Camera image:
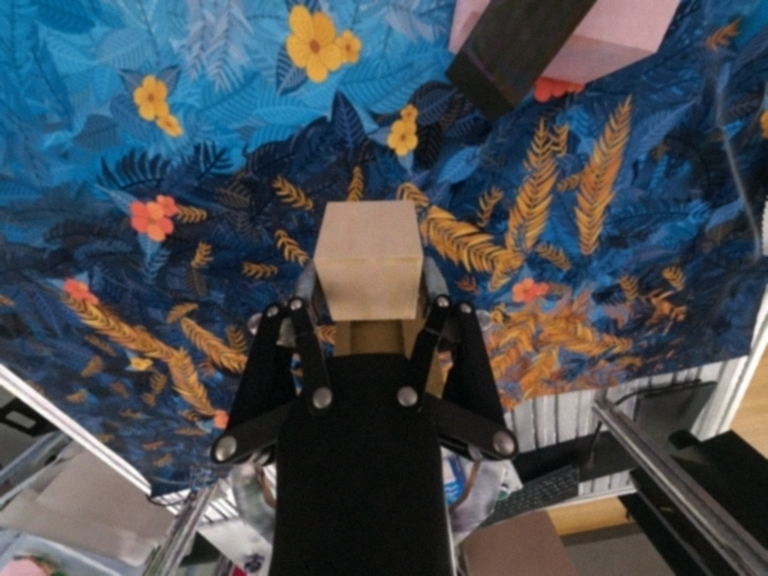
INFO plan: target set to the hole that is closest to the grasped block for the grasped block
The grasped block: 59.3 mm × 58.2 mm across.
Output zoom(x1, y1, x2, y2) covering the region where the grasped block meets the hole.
zoom(270, 160, 480, 370)
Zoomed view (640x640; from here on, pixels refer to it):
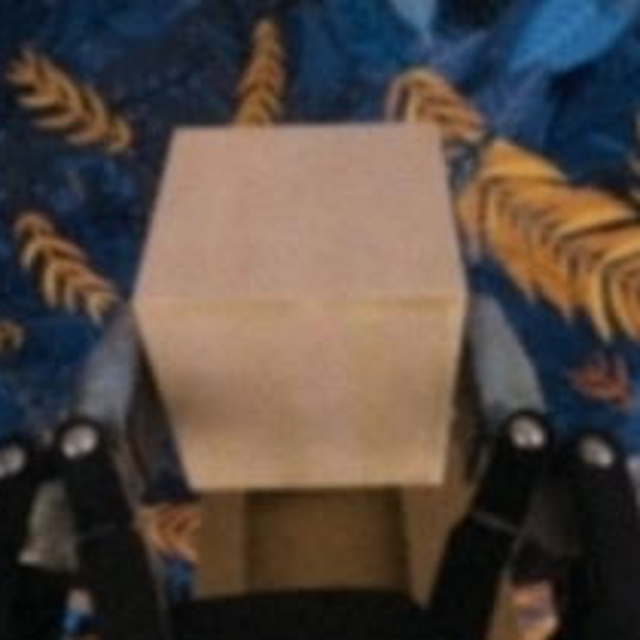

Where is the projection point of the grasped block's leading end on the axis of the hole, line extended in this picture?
x=313, y=377

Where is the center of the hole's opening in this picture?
x=325, y=549

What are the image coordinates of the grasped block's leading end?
x=317, y=394

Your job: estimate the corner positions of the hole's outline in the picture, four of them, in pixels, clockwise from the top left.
x=243, y=483, x=402, y=476, x=418, y=625, x=235, y=634

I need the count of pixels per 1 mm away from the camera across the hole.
2.5

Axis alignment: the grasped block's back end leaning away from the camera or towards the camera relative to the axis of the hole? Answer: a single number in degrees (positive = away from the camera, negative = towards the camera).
0

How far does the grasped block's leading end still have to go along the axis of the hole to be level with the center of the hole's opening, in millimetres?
94 mm

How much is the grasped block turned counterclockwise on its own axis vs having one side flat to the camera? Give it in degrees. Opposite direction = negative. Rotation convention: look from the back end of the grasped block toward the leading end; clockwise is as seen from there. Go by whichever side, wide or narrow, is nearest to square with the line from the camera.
-4

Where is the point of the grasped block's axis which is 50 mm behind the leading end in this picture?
x=305, y=240

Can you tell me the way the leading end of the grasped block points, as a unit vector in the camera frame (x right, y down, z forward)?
[0.02, 0.65, 0.76]

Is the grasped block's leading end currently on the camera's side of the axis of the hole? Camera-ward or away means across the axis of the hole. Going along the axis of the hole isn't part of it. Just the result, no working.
Yes

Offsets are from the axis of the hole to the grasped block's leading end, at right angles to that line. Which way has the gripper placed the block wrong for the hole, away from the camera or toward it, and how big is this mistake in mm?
Toward the camera, 6 mm.

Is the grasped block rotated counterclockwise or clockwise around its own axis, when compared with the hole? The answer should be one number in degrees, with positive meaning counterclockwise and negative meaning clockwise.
-2

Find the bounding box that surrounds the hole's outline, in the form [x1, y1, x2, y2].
[235, 476, 418, 634]

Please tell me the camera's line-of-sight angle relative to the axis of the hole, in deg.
29°

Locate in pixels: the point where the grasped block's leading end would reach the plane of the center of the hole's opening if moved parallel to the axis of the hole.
x=328, y=564
